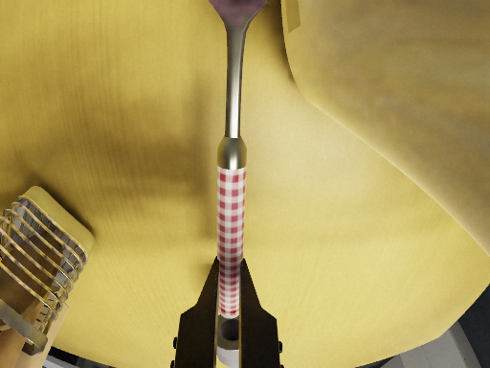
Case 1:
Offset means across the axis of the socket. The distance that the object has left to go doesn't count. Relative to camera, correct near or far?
Near
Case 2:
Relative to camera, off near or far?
Far
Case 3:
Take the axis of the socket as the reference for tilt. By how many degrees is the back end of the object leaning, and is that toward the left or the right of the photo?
4°, toward the right.
